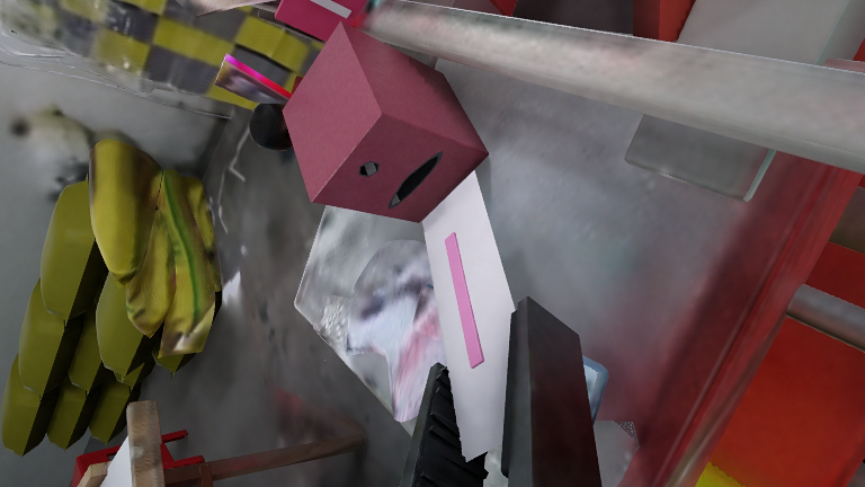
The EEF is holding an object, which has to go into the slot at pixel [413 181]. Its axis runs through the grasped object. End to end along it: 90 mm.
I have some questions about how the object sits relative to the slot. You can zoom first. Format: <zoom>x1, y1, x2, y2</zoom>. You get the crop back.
<zoom>300, 7, 780, 487</zoom>
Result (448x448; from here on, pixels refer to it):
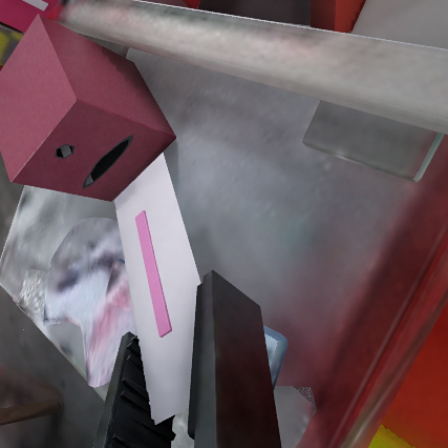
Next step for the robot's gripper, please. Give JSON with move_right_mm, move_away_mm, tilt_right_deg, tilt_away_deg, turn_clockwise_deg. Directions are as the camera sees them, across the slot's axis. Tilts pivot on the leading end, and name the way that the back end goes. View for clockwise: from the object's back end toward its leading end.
{"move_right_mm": -9.3, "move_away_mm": 8.8, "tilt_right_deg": 10, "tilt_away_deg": 13, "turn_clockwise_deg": 0}
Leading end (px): (137, 177)
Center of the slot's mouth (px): (105, 162)
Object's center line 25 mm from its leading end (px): (148, 225)
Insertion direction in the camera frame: [-0.35, -0.81, 0.47]
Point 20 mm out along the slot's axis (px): (122, 199)
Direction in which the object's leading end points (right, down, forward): [-0.14, -0.75, 0.65]
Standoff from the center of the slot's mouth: 19.0 mm
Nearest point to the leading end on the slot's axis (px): (121, 197)
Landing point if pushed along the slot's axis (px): (120, 142)
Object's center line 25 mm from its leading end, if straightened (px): (162, 228)
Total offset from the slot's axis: 12.7 mm
